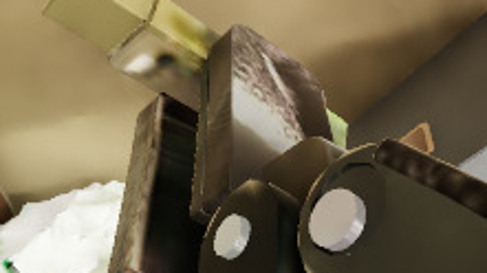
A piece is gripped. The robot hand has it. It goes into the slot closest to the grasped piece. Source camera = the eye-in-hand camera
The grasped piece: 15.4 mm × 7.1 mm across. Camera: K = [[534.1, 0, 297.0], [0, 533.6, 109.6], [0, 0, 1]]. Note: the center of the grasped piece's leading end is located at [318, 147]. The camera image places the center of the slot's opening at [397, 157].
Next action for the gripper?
Swing the piece's rear end 7° away from the camera, pivoting on its leading end. Turn it 13° counterclockwise, as seen from its rear end. Move the piece 6.9 mm up in the image. Then push it straight in.

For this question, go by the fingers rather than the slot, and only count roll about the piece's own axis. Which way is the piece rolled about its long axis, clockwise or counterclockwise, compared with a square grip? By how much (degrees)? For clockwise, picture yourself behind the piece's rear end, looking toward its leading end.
15° clockwise
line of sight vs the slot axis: 54°
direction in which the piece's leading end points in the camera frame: [0.71, 0.47, 0.52]

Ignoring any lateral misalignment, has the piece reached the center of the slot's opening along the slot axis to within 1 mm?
no
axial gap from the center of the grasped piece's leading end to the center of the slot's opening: 18.2 mm
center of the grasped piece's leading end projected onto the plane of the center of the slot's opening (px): [381, 185]
